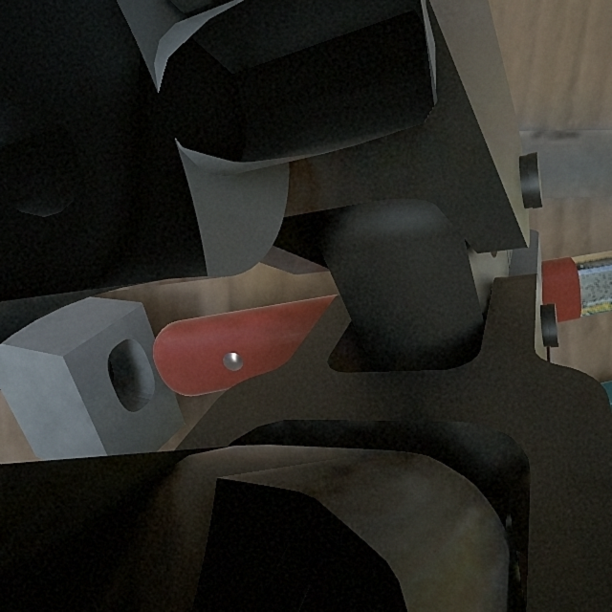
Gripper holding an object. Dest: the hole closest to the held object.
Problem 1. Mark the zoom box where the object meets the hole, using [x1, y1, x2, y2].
[10, 230, 320, 540]
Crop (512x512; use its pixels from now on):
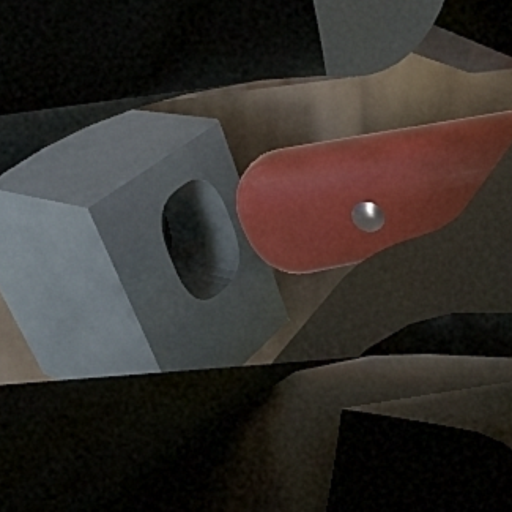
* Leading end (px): (247, 219)
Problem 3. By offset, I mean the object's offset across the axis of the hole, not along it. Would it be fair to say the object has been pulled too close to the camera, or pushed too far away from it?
pulled
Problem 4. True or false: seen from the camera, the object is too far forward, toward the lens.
True
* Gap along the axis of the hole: 1.03 cm
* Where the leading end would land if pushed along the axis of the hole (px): (195, 209)
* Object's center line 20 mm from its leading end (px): (386, 195)
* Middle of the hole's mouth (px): (202, 240)
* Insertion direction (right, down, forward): [-0.86, -0.08, 0.51]
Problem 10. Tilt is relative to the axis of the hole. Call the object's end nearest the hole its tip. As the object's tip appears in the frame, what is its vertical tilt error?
Tip tilted down
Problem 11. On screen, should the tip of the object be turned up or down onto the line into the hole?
up
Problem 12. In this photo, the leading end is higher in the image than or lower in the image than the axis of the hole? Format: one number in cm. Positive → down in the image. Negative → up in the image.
-0.39
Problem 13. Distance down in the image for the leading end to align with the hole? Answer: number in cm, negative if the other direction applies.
+0.39
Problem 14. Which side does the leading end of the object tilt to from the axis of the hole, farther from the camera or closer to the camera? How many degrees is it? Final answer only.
14° closer
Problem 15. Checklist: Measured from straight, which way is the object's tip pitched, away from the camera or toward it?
The tip is pitched 14° toward the camera.
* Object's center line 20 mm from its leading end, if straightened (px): (364, 241)
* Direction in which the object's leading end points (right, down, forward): [-0.96, 0.18, 0.22]
